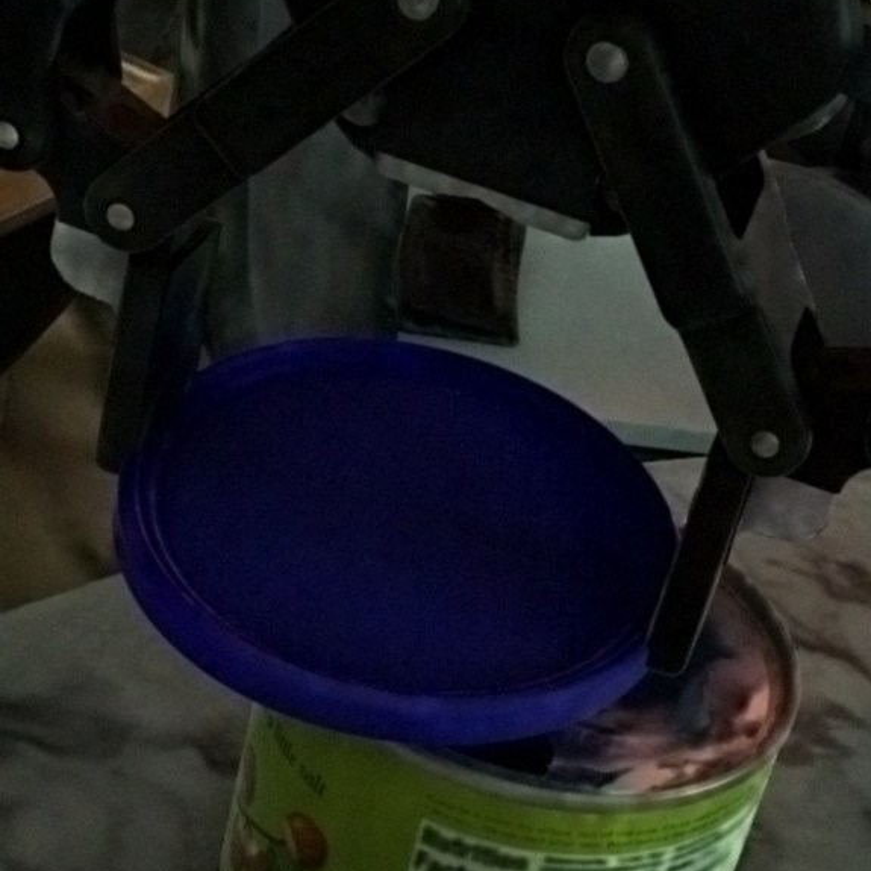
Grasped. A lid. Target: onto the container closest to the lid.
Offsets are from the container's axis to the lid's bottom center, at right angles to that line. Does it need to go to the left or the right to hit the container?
right

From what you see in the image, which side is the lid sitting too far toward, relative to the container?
The left

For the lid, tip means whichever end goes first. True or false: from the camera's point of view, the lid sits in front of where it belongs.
True

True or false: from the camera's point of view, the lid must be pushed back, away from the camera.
True

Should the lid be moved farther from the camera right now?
Yes

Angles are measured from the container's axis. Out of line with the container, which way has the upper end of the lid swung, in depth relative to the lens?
Toward the lens

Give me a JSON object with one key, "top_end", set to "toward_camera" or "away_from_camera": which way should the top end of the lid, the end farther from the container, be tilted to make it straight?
{"top_end": "away_from_camera"}
